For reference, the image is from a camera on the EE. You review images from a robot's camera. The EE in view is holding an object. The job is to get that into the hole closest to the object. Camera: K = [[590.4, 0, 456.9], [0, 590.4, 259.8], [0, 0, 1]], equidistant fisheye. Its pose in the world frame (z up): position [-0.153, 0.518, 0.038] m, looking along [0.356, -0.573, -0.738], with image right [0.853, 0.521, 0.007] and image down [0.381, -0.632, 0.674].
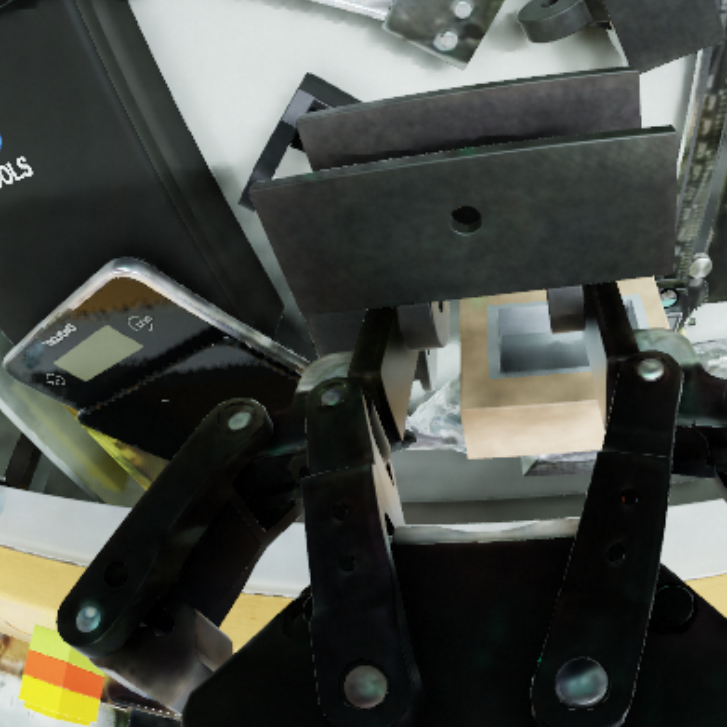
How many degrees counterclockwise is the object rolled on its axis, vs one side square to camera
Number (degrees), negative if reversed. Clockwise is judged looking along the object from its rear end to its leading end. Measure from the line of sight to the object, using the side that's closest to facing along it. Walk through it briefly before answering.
Across its leading end, its midline runs from (418,336) to (583,319)
Square to the camera, that would run from (417,343) to (581,312)
So it's rolled about 7° clockwise
So: -7

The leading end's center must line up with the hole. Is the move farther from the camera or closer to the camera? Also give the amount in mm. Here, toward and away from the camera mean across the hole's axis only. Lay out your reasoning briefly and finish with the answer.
Leading end at (499,328), hole at (569,334)
Gap along the axis ≈ 28.2 mm
Pushed straight in, it lands at (503,393)
Its miss has a component of 59.4 px closer to the camera
Scale that way ≈ 2.71 px/mm
Offset = 59.4 / 2.71 = 21.9 mm
So: Farther, 21.9 mm

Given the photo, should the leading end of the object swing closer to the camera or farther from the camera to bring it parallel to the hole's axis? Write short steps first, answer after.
Leading end at (499,328)
50 mm back along its center line: (464,148)
If it were straight, that would be at (486,154)
The difference has a component of 8.6 px farther from the camera
At about 2.79 px/mm, that's 8.6 / 2.79 = 3.1 mm
Its rear end leans asin(3.1 / 50) = 4° that way, so its leading end points closer to the camera
So: Farther

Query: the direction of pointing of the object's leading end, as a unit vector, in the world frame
[0.66, -0.74, 0.07]

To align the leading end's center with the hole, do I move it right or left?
Right

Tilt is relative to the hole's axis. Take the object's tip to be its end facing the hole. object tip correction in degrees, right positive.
-5

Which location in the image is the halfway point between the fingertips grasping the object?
(495,293)

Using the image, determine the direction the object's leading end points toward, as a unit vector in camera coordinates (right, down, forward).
[0.18, 0.77, 0.61]
